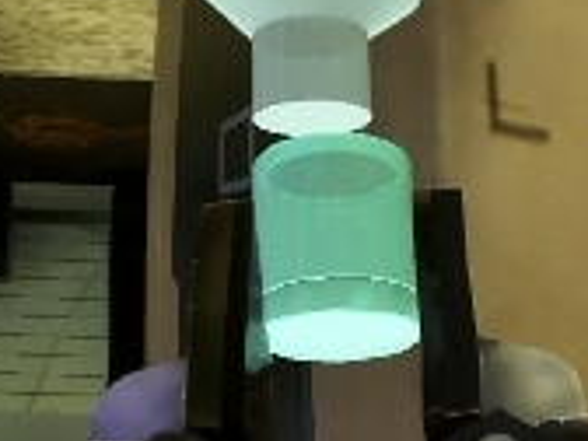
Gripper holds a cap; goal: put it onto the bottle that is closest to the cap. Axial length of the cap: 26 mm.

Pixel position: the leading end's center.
[331, 167]

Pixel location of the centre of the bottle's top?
[312, 119]

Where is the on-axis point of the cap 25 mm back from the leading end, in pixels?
[339, 335]

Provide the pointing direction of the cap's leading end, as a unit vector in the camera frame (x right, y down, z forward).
[-0.08, -0.82, 0.57]

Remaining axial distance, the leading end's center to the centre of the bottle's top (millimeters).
8.4 mm

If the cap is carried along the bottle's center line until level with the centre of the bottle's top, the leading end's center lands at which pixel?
[329, 111]

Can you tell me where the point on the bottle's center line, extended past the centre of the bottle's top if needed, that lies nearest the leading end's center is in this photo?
[314, 174]

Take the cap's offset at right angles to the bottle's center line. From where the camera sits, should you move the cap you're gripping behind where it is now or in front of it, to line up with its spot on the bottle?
Behind

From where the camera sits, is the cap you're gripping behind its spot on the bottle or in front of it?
In front

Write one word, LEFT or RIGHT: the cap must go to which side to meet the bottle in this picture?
LEFT

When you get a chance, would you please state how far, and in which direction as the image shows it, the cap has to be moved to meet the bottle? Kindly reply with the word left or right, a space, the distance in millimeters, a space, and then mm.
left 2.5 mm

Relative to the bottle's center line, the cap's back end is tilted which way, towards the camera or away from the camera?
towards

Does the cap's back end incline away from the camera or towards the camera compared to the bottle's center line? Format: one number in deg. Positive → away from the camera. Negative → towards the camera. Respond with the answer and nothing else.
-12
